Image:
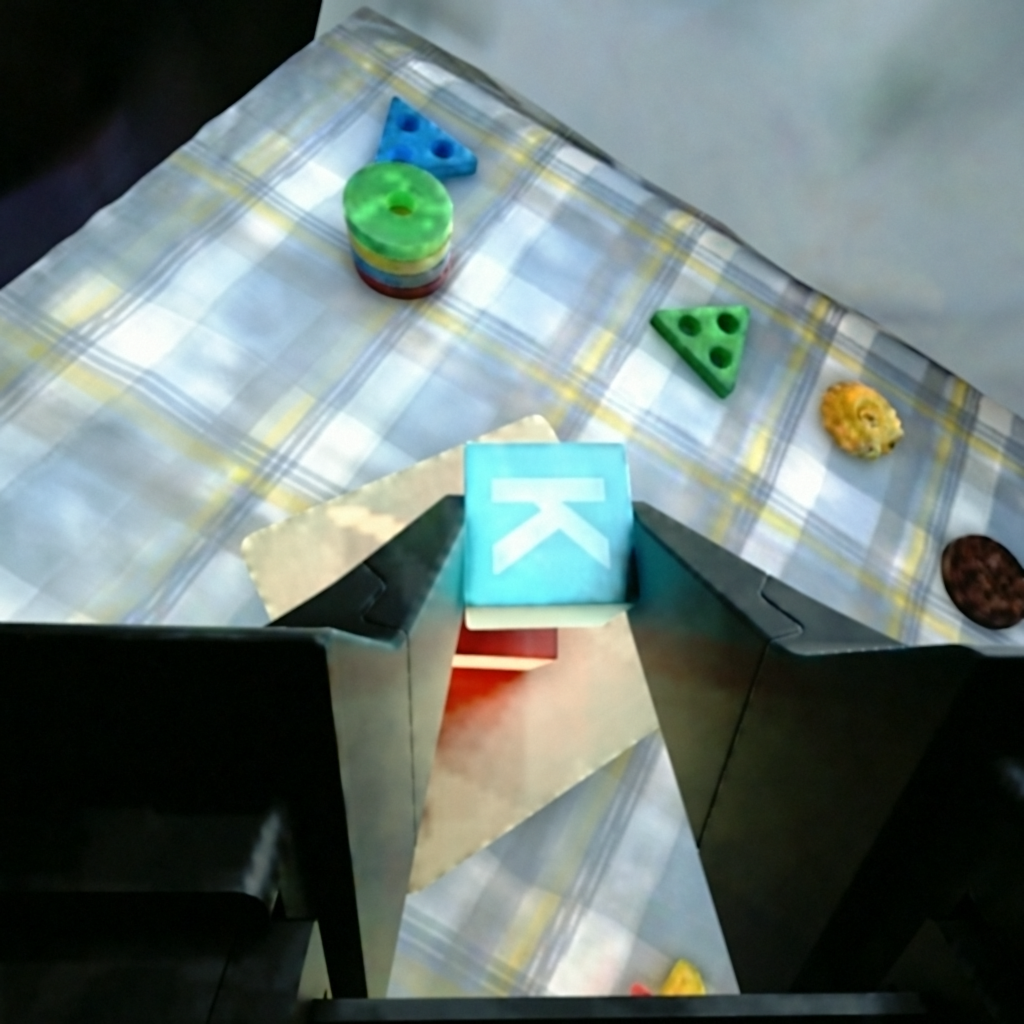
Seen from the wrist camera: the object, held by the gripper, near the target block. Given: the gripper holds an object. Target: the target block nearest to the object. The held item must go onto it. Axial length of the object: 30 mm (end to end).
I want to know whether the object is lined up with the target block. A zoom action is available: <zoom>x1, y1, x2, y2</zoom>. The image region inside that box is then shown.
<zoom>390, 410, 680, 700</zoom>
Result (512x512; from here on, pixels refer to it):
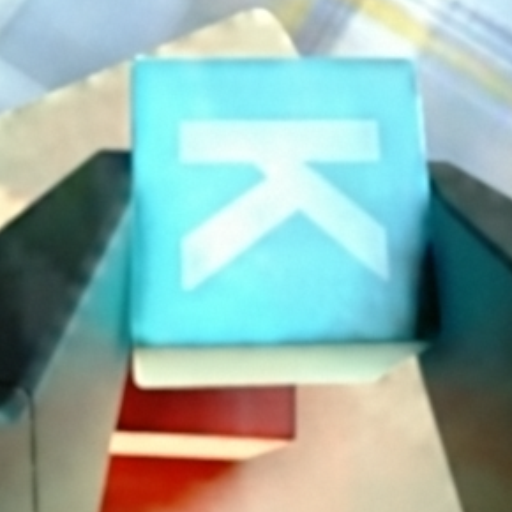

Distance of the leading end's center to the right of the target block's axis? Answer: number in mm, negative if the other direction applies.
0.9

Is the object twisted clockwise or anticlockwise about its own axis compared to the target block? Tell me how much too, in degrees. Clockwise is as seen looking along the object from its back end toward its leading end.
3° anticlockwise

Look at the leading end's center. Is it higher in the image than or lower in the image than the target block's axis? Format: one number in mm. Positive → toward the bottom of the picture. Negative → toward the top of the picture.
-3.4

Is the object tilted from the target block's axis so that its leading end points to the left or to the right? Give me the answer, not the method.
Right

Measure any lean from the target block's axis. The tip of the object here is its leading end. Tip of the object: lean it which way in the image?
Left

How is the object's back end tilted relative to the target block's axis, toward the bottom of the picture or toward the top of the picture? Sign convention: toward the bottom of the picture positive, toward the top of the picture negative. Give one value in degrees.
1

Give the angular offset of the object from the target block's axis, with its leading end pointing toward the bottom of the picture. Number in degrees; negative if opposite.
-1
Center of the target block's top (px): (201, 334)
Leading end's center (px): (252, 265)
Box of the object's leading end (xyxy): [134, 153, 377, 387]
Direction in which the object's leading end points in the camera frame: [-0.06, 0.31, 0.95]
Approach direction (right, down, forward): [-0.21, 0.32, 0.92]

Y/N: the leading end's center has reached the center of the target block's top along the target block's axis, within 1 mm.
No
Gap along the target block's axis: 27.2 mm
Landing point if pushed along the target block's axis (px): (207, 311)
